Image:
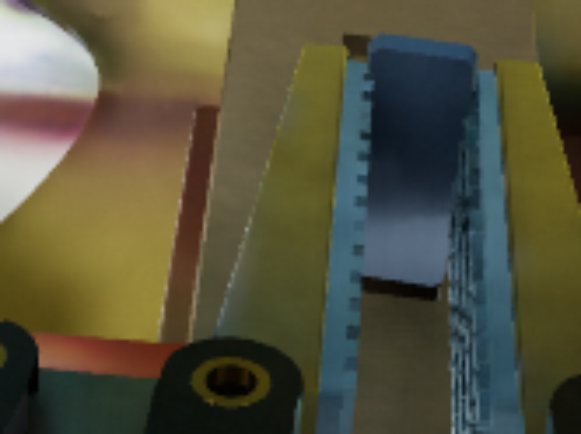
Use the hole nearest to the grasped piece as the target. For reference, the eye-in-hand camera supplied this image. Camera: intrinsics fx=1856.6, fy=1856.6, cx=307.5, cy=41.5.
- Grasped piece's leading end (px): (395, 276)

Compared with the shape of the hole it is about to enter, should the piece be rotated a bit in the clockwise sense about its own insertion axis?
No
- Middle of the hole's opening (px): (384, 281)
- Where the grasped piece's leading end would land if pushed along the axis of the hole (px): (385, 321)
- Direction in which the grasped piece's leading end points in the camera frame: [-0.06, 0.80, 0.60]

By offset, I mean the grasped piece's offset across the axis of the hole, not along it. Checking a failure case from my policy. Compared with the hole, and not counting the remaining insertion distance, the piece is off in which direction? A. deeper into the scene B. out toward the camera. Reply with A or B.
B

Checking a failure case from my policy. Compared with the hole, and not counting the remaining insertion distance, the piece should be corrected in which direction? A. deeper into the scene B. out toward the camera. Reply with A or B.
A
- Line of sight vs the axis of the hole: 45.3°
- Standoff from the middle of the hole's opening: 7.7 mm

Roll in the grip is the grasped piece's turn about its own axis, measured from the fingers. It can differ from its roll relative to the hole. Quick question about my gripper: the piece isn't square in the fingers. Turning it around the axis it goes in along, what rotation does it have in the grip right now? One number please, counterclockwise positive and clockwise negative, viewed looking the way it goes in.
-4.5°

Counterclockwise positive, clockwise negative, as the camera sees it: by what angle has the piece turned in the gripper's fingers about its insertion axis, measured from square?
-4.5°
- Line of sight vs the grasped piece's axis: 46.1°
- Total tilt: 4.1°
